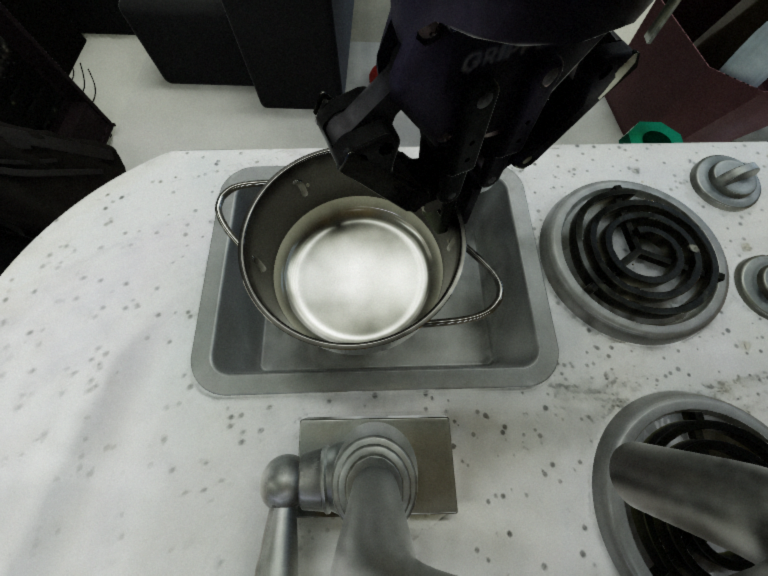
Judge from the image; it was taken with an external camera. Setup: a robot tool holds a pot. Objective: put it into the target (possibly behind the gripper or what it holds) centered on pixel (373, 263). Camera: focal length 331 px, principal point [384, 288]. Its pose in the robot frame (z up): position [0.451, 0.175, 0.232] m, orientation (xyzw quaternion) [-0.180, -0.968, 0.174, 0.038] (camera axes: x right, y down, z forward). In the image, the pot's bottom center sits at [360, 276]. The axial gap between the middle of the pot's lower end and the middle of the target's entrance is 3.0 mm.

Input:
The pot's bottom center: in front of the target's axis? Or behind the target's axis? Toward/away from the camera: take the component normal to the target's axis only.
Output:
In front

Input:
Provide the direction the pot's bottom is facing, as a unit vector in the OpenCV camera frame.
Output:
[0.00, 0.34, 0.94]

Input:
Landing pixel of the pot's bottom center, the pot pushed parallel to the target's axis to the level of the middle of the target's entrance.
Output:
[360, 277]

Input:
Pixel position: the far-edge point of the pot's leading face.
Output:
[355, 215]

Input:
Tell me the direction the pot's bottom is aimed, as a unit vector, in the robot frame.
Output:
[-0.01, 0.00, -1.00]

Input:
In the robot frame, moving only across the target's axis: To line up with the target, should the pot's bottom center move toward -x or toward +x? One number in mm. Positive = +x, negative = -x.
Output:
-13.3

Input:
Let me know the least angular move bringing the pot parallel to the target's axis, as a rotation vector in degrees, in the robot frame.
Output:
[0, -1, 0]

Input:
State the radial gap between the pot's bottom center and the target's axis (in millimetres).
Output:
15.1
